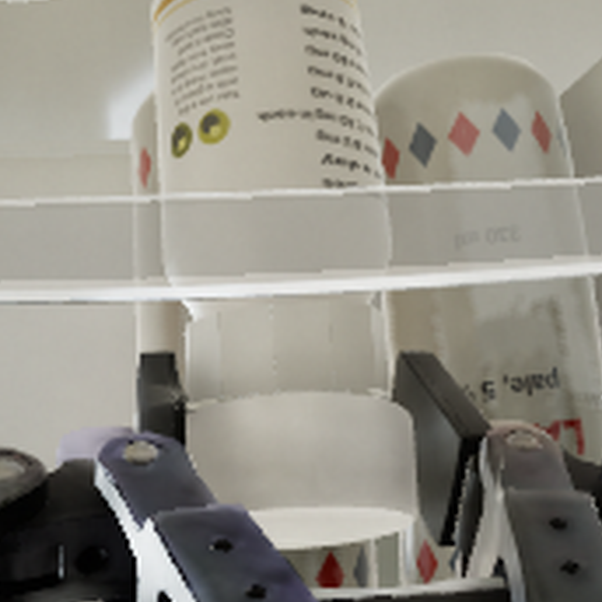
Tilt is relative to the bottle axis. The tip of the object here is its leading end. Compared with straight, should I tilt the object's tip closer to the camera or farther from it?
Closer to the camera.
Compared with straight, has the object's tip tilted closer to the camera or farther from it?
Farther from the camera.
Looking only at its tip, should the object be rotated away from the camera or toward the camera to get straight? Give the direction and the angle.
Toward the camera, 13°
